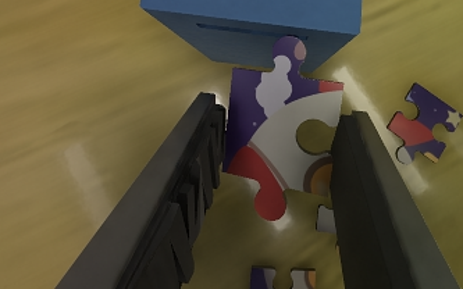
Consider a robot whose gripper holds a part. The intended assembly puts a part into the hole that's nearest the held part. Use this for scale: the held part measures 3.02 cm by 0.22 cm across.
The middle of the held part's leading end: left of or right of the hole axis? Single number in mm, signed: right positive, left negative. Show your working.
Leading end at [291, 35], hole at [252, 32]
Gap along the axis ≈ 1.3 mm
Pushed straight in, it lands at [291, 31]
Its miss has a component of 38.6 px right
Scale that way ≈ 3.62 px/mm
Offset = 38.6 / 3.62 = 10.7 mm
Final answer: +10.7
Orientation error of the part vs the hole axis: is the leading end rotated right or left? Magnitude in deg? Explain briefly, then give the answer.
Leading end at [291, 35]
50 mm back along its center line: [269, 213]
If it were straight, that would be at [268, 245]
The difference has a component of 1.4 px right
At about 3.92 px/mm, that's 1.4 / 3.92 = 0.4 mm
Its tail end leans asin(0.4 / 50) = 0° that way
Final answer: 0 deg
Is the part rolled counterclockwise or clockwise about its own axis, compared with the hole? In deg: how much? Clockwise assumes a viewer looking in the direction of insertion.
counterclockwise, 13 deg
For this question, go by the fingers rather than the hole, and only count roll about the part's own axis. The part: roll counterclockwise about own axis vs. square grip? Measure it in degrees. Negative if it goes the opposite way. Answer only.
+12
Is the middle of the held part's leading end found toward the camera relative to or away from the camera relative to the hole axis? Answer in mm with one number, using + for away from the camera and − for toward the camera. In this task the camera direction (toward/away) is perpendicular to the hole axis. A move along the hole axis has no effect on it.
-5.3
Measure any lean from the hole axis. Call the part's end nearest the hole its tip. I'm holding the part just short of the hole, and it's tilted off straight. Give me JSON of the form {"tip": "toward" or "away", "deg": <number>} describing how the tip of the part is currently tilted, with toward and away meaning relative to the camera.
{"tip": "toward", "deg": 14}
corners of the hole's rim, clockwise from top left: [195, 22], [308, 36], [306, 40], [199, 27]
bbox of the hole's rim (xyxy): [195, 22, 308, 40]
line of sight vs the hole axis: 72 deg
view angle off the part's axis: 86 deg
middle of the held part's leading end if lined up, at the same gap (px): [252, 36]
